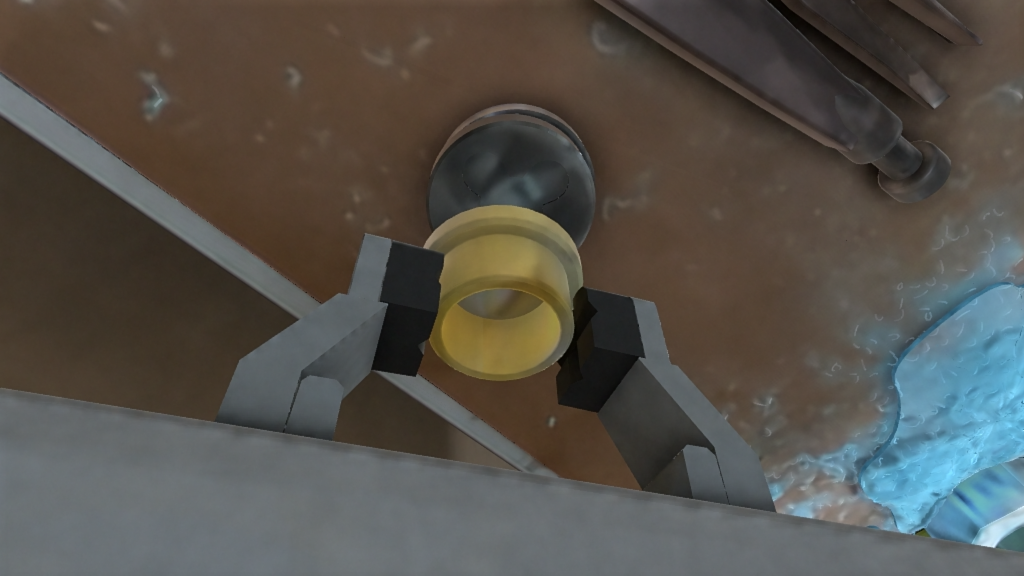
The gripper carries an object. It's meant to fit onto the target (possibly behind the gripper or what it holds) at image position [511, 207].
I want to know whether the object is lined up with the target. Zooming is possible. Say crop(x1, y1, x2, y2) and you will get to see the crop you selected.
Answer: crop(170, 0, 670, 500)
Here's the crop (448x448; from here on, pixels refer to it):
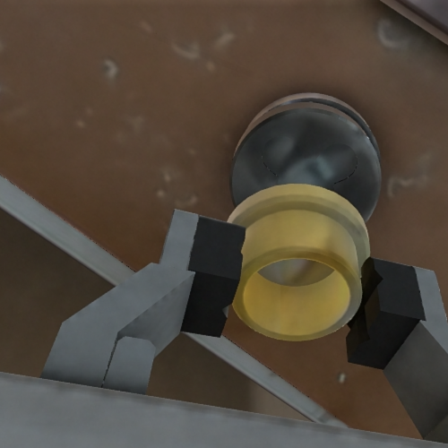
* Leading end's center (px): (295, 245)
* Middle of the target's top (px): (305, 185)
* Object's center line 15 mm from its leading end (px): (296, 290)
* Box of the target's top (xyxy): [229, 108, 381, 253]
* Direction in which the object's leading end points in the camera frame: [-0.03, -0.64, 0.77]
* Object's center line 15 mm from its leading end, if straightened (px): (297, 277)
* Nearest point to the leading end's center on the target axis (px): (317, 265)
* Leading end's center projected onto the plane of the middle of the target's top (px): (290, 170)
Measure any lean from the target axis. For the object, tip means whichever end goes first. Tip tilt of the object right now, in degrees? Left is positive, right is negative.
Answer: -2.2°
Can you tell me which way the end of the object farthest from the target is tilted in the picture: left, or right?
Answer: Left
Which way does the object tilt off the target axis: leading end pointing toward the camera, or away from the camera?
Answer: Toward
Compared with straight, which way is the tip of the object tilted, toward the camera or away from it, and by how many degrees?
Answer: Toward the camera, 12.3°
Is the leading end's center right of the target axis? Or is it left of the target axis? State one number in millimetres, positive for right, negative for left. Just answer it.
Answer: -4.5
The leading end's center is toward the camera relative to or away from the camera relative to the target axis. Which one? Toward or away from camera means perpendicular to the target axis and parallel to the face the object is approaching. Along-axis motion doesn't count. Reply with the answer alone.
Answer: Toward
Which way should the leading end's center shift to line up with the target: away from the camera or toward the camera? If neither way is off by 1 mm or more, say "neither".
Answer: Away
